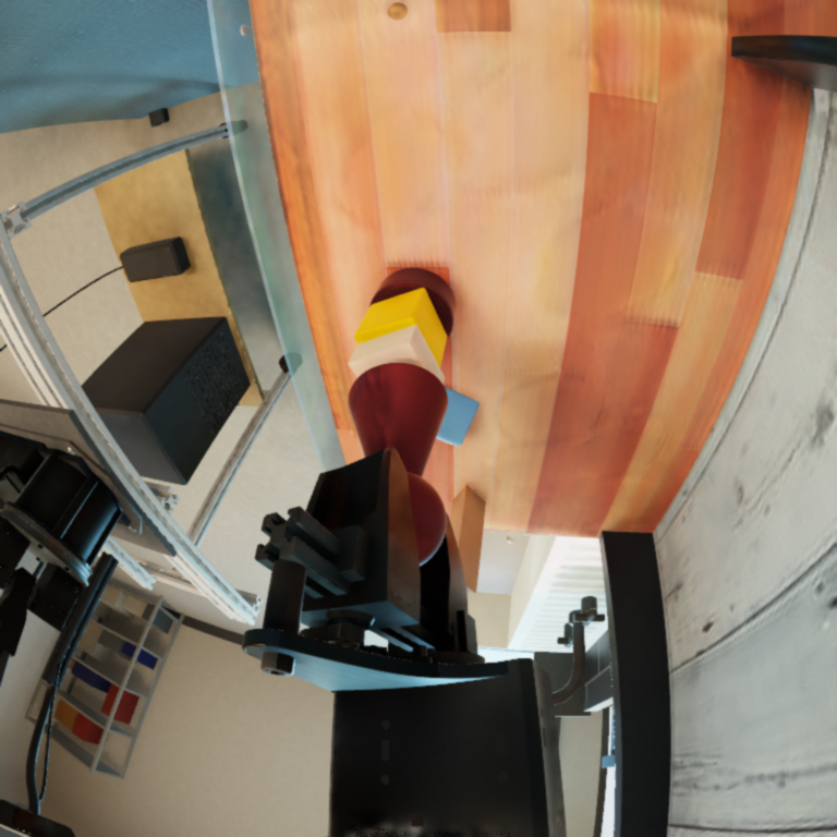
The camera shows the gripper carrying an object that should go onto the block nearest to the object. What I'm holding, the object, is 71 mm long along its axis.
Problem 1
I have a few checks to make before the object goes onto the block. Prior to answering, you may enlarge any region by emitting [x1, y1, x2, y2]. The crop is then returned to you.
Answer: [280, 310, 490, 520]
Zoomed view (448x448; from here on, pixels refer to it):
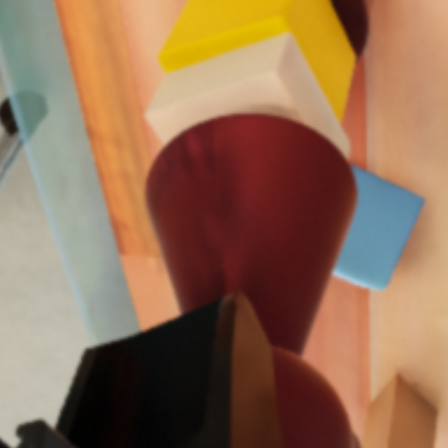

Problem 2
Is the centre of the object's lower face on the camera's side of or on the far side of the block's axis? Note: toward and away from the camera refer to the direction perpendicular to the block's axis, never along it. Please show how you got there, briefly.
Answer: Leading end at [251, 194], block at [243, 153]
Gap along the axis ≈ 4.6 mm
Pushed straight on, it lands at [256, 178]
Its miss has a component of 20.0 px away from the camera
Scale that way ≈ 3.99 px/mm
Offset = 20.0 / 3.99 = 5.0 mm
=> Far side

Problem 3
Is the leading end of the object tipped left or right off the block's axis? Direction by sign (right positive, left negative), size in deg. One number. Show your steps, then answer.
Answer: Leading end at [251, 194]
20 mm back along its center line: [249, 273]
If it were straight, that would be at [226, 270]
The difference has a component of 22.0 px right
At about 5.86 px/mm, that's 22.0 / 5.86 = 3.8 mm
Its rear end leans asin(3.8 / 20) = 11° that way, so its leading end points left
=> -11

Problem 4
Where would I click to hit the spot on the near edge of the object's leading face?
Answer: [278, 112]

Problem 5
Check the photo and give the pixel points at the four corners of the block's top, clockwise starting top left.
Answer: [141, 114], [276, 70], [344, 191], [214, 223]

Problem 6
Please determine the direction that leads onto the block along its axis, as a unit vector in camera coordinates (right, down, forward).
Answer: [0.17, -0.68, 0.71]

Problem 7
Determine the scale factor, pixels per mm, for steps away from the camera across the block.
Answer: 4.1

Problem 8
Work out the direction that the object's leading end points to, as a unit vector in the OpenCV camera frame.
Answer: [-0.02, -0.70, 0.71]
